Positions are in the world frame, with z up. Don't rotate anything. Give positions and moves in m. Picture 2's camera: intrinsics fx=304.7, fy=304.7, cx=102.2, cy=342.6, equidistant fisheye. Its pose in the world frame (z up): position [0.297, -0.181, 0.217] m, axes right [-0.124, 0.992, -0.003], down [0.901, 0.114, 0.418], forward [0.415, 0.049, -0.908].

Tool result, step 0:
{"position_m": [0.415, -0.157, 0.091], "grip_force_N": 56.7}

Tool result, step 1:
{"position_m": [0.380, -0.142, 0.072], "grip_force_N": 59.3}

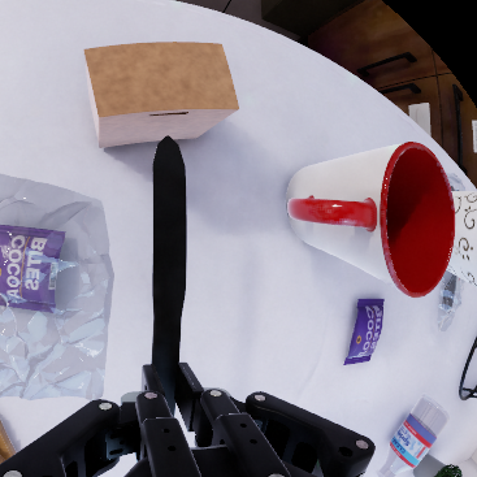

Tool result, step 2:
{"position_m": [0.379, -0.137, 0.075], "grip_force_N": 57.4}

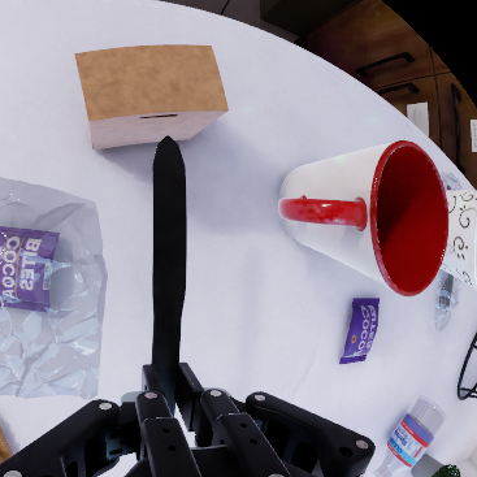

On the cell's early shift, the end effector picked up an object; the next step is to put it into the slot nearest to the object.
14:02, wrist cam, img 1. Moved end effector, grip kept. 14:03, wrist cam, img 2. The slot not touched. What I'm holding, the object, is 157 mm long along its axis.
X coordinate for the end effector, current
0.379 m
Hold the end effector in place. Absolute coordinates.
[0.379, -0.137, 0.075]
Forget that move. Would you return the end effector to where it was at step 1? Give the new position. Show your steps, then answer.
Now at [0.379, -0.137, 0.075]
Move by [0.001, -0.005, -0.003]
x: 0.379 + 0.001 = 0.380
y: -0.137 - 0.005 = -0.142
z: 0.075 - 0.003 = 0.072
Final answer: [0.380, -0.142, 0.072]
